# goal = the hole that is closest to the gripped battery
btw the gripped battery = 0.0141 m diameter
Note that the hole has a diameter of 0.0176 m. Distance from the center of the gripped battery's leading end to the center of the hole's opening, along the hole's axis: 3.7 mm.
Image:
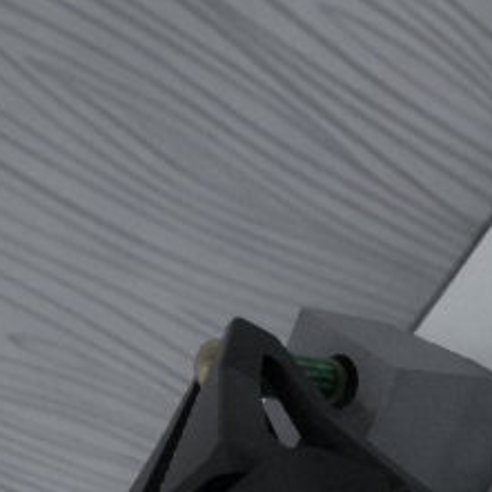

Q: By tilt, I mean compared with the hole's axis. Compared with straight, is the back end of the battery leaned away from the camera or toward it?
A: Toward the camera
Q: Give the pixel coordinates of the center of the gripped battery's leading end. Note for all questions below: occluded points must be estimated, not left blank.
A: (329,381)
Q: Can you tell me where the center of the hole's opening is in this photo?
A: (337,382)
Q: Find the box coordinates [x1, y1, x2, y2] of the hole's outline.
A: [318, 354, 358, 410]
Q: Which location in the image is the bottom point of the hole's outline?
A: (334,410)
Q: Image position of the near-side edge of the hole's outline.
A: (358,384)
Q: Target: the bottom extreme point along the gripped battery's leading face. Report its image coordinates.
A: (326,404)
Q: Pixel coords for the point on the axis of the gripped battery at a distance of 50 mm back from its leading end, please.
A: (208,364)
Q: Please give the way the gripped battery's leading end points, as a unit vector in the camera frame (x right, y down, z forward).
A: [0.59, 0.35, 0.73]
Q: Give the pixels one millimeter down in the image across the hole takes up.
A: 3.2
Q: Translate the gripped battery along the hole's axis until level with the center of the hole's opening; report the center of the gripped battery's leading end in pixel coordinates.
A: (337,382)
